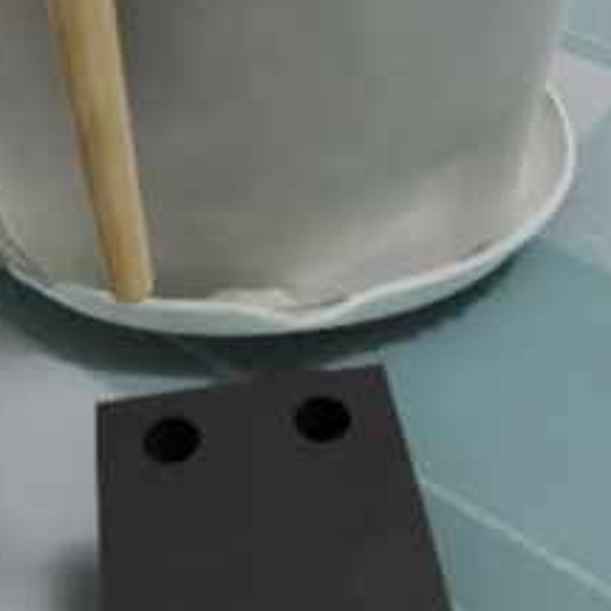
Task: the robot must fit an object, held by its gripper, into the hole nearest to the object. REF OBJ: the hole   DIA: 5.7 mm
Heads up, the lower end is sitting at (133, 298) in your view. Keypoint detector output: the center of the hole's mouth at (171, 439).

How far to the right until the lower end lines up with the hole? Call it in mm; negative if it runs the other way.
0
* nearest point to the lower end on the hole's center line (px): (135, 284)
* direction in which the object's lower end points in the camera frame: [0.07, 0.72, 0.70]
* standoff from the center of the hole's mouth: 21 mm
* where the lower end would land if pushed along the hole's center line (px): (169, 452)
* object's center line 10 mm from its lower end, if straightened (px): (110, 197)

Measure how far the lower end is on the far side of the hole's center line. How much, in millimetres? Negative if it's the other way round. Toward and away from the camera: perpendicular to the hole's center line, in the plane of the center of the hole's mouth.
-2

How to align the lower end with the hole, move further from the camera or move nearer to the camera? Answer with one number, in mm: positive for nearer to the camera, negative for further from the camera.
-2

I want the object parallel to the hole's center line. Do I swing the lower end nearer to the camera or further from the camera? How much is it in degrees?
12° further

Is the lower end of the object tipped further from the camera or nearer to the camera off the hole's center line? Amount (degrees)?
12° nearer
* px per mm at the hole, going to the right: 10.1
